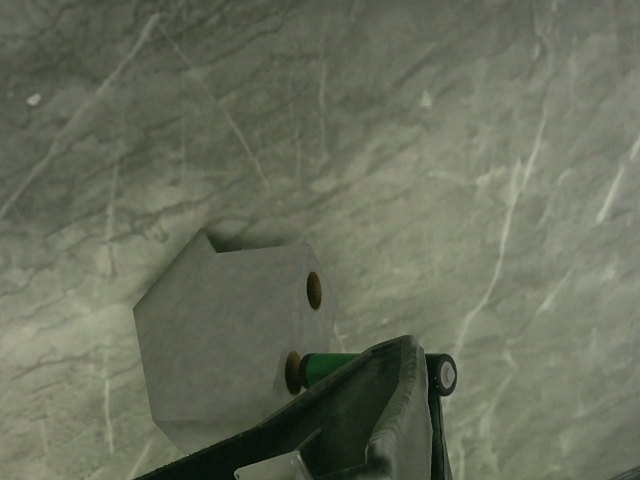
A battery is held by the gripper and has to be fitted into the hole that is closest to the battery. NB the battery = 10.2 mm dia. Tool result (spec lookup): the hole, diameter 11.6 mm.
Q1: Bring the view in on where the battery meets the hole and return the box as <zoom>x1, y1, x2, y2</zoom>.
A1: <zoom>270, 330, 370, 430</zoom>
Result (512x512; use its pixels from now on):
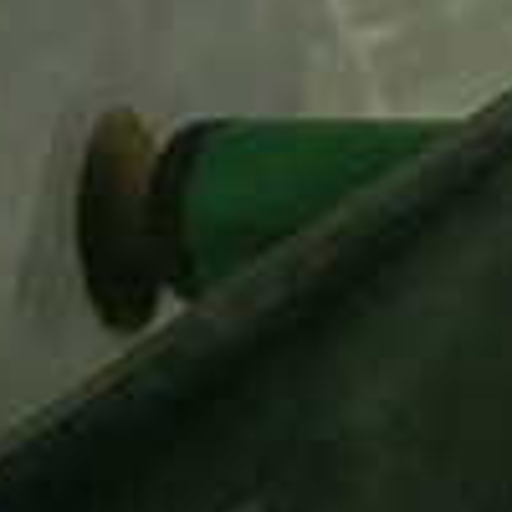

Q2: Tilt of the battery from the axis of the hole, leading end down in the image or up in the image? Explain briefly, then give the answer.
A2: Leading end at [198, 213]
10 mm back along its center line: [345, 216]
If it were straight, that would be at [373, 205]
The difference has a component of 9.6 px down in the image
At about 19.49 px/mm, that's 9.6 / 19.49 = 0.5 mm
Its back end leans asin(0.5 / 10) = 3° that way, so its leading end points up in the image
Final answer: Up

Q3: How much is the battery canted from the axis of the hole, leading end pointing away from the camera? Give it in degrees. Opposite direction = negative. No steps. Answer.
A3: 17

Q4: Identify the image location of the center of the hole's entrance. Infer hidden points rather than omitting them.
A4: [124, 225]

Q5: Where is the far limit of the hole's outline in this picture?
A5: [166, 223]

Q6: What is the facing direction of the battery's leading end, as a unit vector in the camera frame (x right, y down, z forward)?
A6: [-0.77, 0.09, 0.63]

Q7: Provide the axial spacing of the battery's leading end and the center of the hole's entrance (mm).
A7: 4.5

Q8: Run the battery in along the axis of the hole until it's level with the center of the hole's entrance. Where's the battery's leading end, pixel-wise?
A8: [120, 216]

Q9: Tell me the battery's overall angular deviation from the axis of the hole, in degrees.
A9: 18
